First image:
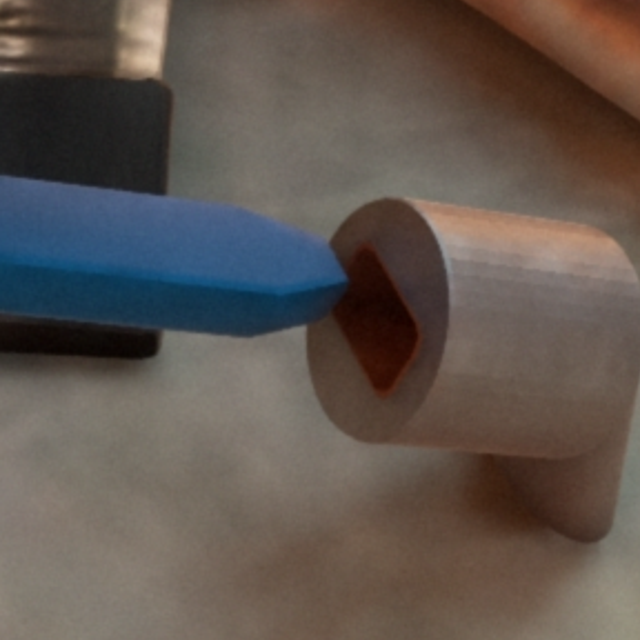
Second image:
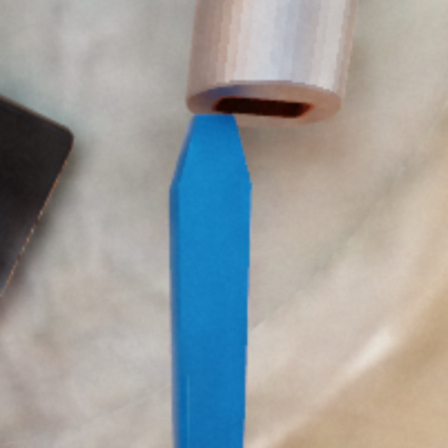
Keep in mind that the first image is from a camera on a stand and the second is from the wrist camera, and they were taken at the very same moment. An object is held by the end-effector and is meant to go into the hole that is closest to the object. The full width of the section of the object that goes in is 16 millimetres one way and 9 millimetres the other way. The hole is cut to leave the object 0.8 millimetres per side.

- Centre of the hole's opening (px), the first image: [374, 319]
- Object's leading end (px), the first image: [322, 280]
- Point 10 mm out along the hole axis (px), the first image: [306, 311]
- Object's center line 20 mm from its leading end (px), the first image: [196, 266]
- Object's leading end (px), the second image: [210, 118]
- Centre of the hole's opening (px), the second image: [261, 107]
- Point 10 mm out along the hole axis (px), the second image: [254, 163]
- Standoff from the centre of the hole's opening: 2 mm
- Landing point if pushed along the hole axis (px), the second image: [211, 106]
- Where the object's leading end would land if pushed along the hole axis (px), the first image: [336, 282]

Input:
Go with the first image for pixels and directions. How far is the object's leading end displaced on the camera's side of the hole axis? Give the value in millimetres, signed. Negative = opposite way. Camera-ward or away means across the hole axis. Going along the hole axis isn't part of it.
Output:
-9

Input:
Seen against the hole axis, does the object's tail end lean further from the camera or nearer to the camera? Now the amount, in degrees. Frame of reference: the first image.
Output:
7° nearer

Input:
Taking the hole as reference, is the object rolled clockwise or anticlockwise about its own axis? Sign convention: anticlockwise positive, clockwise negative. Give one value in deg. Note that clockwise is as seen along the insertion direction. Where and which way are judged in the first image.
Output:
-5

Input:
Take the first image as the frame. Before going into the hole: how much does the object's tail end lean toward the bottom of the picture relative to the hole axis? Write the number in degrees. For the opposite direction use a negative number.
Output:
1
